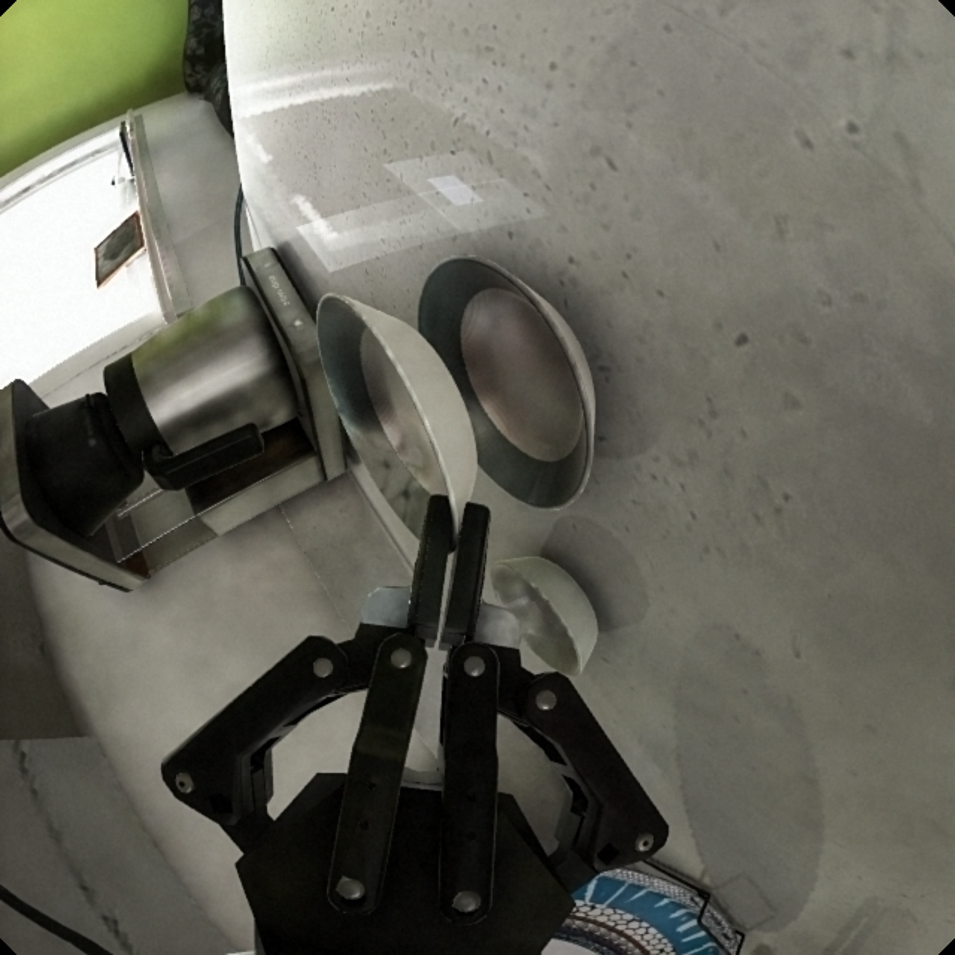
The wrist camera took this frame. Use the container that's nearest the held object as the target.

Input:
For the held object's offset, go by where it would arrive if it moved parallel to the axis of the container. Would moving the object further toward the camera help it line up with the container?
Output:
Yes
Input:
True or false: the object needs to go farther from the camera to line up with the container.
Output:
False
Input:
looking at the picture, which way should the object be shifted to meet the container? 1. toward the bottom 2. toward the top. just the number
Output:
1
